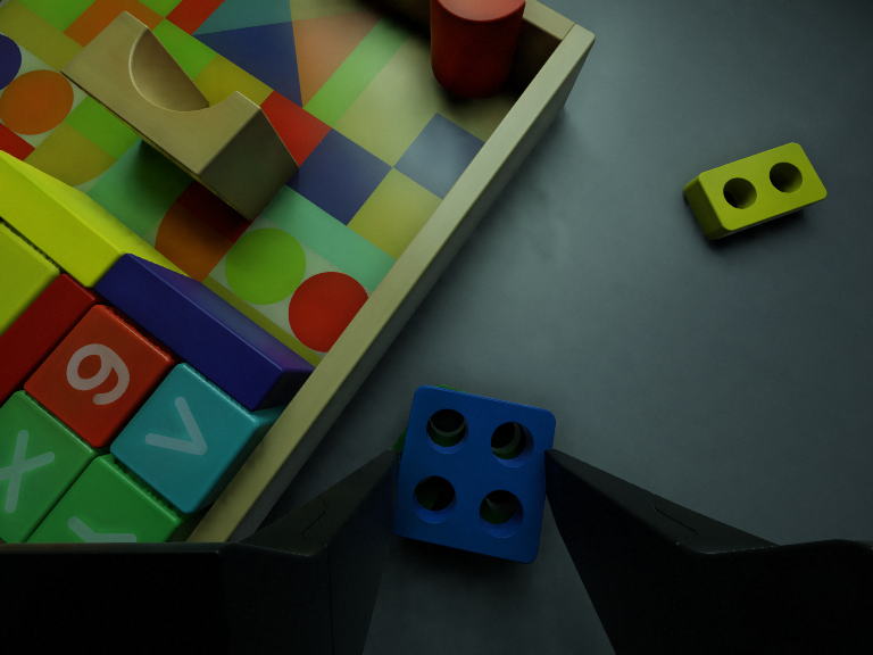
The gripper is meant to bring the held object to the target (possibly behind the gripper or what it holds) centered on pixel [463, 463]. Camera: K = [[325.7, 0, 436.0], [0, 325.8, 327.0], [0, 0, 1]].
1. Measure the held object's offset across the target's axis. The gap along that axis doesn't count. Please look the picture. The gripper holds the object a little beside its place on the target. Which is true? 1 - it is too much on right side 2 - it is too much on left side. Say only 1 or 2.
1
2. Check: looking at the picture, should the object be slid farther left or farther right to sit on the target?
Farther left
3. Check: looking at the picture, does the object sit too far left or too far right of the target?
Too far right
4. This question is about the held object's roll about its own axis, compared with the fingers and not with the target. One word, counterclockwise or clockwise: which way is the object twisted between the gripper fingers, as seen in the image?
clockwise
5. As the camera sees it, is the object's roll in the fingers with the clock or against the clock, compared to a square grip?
with the clock
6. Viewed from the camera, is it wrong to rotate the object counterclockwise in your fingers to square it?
No
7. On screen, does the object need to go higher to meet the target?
No
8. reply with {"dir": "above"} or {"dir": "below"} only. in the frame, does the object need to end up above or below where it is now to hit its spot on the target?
{"dir": "below"}
